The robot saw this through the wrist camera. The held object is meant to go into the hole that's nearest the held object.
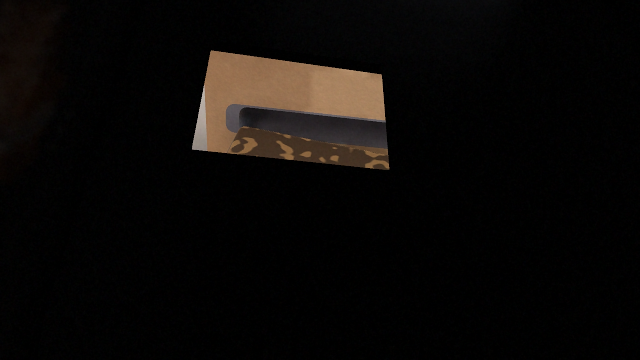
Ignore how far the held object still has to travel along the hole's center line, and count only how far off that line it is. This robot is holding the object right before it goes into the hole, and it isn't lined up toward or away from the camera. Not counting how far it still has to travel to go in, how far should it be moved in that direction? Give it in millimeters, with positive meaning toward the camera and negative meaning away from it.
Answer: +2.0 mm

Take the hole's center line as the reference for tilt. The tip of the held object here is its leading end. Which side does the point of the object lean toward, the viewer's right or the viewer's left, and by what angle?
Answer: The viewer's right, 9°

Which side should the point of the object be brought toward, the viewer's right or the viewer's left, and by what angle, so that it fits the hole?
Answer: The viewer's left, 9°

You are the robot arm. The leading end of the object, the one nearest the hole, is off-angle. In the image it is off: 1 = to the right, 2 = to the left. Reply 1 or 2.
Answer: 1
